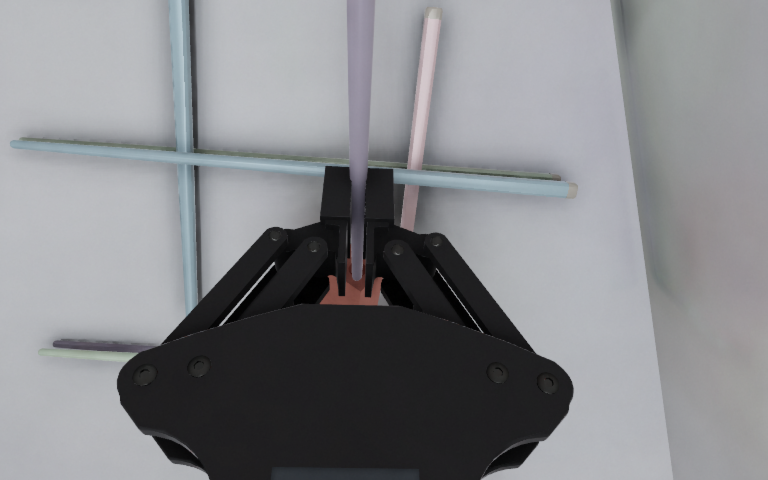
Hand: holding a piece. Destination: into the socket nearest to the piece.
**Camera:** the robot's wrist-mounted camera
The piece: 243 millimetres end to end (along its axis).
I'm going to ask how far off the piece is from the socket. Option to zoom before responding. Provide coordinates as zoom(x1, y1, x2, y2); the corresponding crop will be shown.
zoom(310, 220, 420, 330)
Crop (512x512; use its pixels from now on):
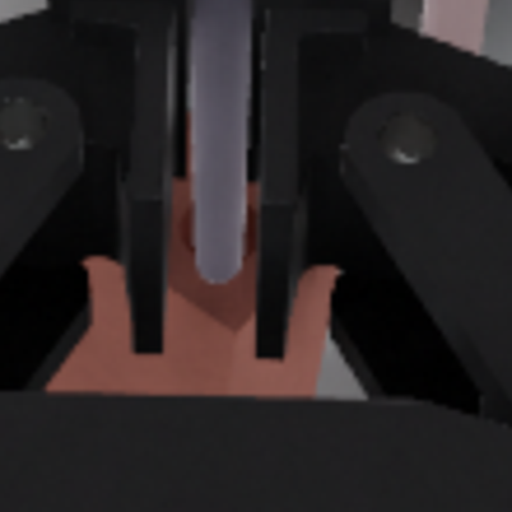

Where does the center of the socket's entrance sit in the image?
(221, 229)

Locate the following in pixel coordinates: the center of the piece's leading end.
(218, 270)

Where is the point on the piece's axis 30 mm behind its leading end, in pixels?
(222, 14)

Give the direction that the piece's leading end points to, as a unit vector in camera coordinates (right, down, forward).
[-0.05, 0.63, 0.78]

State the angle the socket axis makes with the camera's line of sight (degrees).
36 deg

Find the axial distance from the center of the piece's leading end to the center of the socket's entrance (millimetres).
2.1 mm

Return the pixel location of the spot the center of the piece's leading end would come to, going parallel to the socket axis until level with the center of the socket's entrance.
(216, 285)

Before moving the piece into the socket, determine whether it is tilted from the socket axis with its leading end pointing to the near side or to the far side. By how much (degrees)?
0 deg

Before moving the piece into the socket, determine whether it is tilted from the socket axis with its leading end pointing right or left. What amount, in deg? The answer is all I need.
right, 4 deg

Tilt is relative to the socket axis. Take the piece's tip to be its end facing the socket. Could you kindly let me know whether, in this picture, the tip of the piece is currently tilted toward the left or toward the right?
The tip is tilted toward the right.

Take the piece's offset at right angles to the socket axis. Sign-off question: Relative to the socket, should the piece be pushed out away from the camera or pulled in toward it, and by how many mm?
Out away from the camera, 5.4 mm

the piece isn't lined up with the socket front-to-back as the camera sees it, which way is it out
forward, toward the camera
